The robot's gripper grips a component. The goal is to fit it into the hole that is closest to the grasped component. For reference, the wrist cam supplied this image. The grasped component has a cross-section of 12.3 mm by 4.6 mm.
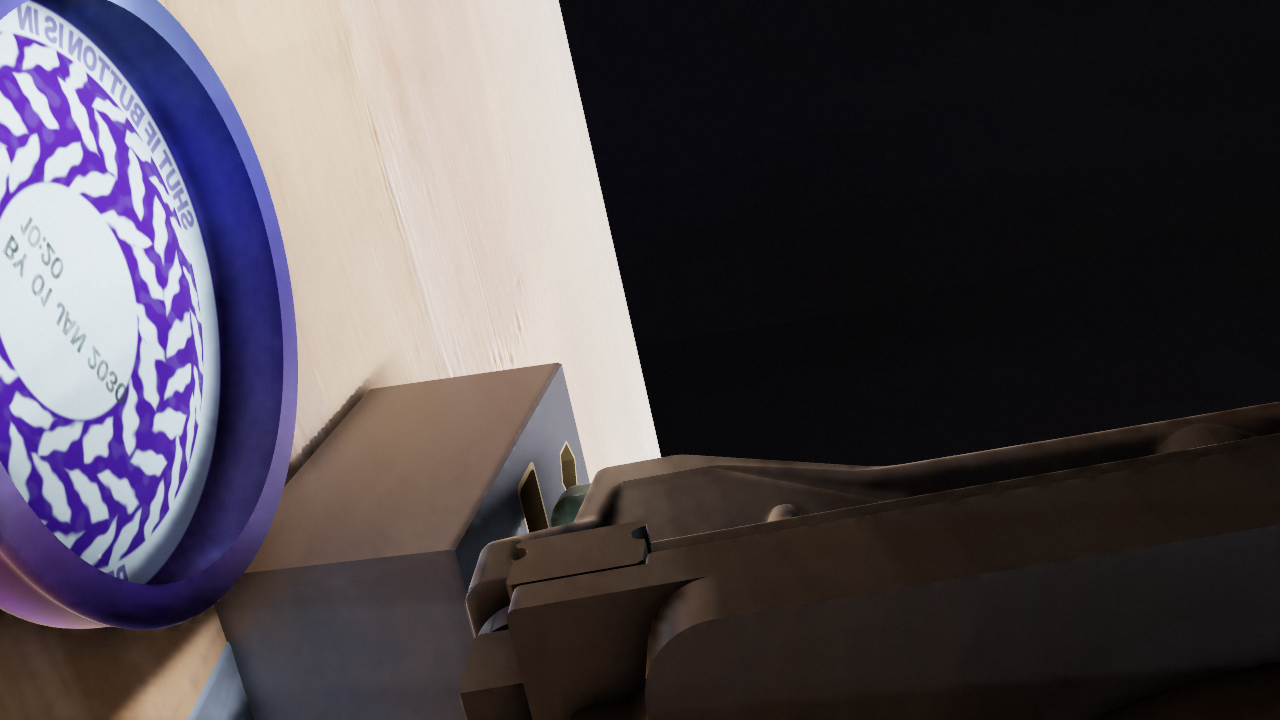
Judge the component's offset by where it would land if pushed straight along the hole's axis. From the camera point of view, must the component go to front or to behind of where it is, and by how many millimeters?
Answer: To front, 2.8 mm

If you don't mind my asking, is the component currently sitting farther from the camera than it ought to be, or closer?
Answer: farther

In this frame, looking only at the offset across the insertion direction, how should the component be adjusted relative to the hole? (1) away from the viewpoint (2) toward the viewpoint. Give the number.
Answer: 2
